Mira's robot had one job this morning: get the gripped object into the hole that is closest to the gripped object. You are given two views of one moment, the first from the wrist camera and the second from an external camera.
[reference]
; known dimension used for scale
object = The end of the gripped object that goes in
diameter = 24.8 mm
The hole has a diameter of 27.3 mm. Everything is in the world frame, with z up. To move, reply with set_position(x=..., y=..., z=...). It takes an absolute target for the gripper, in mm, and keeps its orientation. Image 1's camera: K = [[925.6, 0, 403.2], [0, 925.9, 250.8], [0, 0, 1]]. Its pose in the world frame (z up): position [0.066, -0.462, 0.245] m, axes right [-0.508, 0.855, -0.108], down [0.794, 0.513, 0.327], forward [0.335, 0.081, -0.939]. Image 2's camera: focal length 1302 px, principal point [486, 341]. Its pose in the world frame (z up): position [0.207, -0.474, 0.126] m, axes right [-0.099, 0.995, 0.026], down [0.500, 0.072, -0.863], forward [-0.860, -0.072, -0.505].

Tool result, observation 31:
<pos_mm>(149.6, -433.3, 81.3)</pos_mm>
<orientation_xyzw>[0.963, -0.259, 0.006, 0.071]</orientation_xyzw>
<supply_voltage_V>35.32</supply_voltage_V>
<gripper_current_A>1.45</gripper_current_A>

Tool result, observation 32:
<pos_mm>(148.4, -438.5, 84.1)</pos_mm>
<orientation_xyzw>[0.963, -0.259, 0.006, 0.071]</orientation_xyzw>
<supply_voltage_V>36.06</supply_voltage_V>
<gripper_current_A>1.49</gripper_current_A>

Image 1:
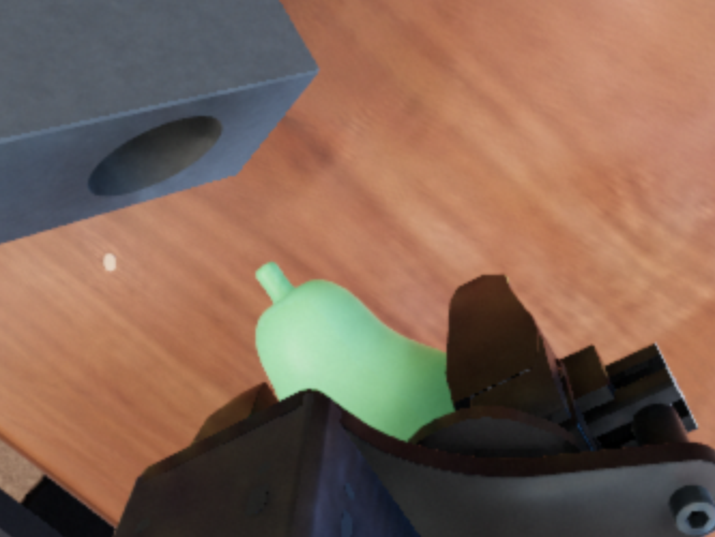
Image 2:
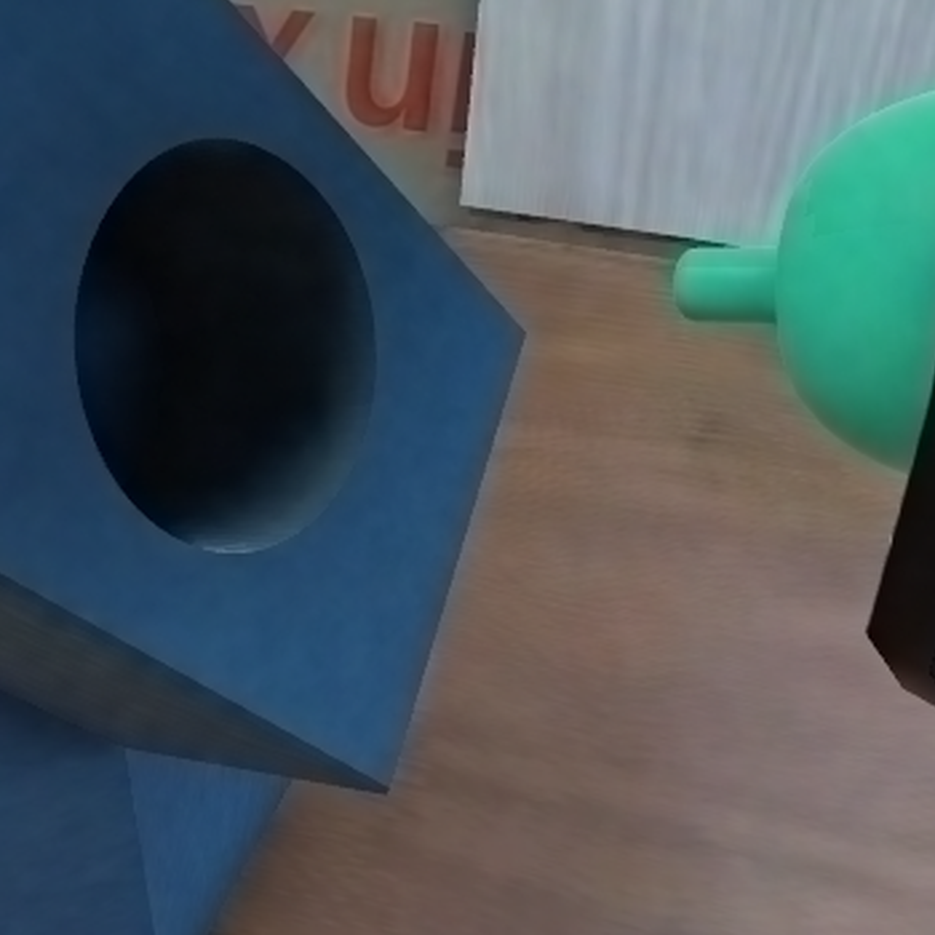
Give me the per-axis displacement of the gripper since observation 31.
(-1.2, -5.2, 2.8)

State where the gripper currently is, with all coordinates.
(148.4, -438.5, 84.1)

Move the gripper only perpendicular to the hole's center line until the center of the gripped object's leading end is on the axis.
set_position(x=155.1, y=-442.0, z=85.5)
